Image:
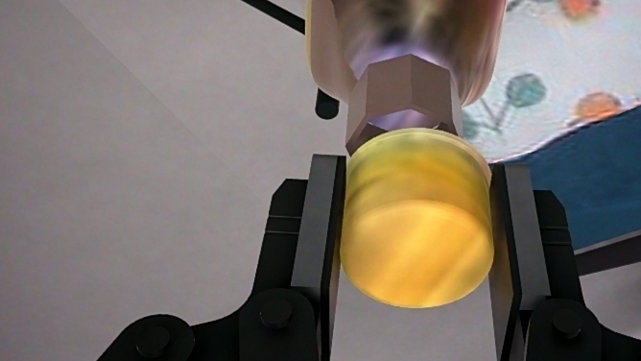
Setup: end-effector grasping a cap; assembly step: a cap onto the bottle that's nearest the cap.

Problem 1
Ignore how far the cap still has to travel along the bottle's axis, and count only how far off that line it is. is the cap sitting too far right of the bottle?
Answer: yes

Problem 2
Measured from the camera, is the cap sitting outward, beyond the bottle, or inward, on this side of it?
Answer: Outward

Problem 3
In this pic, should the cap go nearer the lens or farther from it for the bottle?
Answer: Nearer
